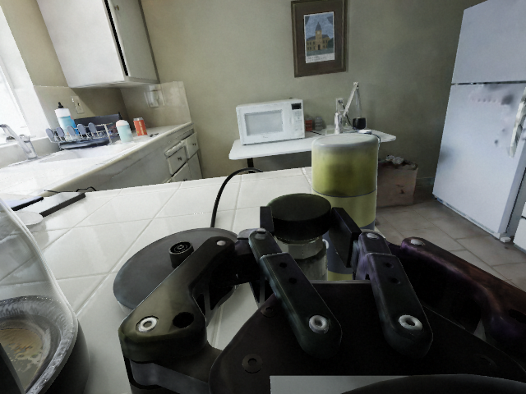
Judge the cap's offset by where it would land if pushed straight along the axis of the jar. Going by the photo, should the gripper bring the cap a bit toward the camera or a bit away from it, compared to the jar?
A bit away from the camera, 12.1 mm.

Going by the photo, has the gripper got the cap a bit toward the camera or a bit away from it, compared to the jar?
A bit toward the camera, 12.1 mm.

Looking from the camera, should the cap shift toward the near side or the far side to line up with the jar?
Far side

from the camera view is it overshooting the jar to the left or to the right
to the right

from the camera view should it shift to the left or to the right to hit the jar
to the left
